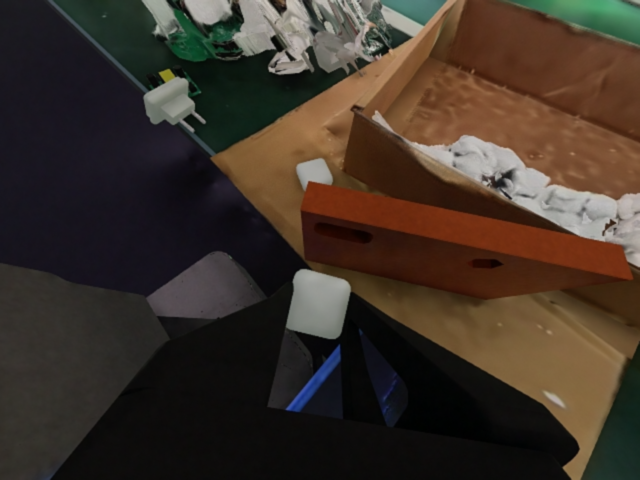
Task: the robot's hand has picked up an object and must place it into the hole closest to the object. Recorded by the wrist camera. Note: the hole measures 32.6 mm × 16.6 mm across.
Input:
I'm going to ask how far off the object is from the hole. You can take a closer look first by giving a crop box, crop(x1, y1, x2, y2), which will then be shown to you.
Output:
crop(280, 190, 460, 370)
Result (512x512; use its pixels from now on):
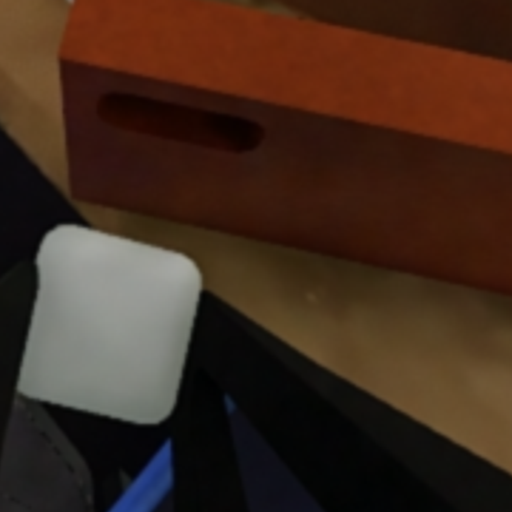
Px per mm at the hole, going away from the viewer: 2.2
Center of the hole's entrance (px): (178, 124)
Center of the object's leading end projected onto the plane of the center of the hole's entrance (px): (150, 125)
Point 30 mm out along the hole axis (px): (149, 277)
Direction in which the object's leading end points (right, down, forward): [0.25, -0.95, 0.19]

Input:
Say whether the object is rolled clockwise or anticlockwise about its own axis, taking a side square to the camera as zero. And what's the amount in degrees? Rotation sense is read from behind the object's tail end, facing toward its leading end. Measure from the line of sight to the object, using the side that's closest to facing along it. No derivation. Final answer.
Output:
10 deg clockwise
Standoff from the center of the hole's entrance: 23.6 mm
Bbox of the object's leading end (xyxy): [56, 220, 197, 258]
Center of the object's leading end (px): (126, 239)

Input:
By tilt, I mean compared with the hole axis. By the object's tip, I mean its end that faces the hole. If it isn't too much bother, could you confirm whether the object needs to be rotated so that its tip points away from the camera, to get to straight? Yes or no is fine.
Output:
Yes

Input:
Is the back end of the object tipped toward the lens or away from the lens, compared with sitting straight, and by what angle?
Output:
Away from the lens, 11°

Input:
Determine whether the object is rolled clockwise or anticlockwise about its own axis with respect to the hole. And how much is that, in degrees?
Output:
9 deg clockwise
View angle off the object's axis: 88 deg
